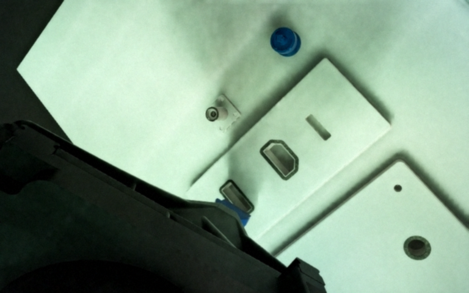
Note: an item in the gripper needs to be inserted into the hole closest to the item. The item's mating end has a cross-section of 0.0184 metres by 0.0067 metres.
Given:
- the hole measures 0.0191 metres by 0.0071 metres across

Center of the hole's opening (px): (236, 198)
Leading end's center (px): (235, 212)
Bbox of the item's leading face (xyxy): [219, 198, 251, 225]
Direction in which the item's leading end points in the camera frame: [0.36, -0.04, 0.93]
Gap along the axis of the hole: 9 mm
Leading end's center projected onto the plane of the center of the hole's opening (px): (240, 208)
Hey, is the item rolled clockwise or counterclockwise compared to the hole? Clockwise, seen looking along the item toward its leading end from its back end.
Counterclockwise
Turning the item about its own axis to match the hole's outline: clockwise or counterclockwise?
Clockwise
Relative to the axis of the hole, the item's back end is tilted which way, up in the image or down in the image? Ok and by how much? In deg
Up, 3.1°
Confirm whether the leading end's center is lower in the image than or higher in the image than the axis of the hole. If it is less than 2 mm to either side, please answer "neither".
Lower
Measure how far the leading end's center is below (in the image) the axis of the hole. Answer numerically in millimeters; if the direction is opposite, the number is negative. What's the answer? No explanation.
5
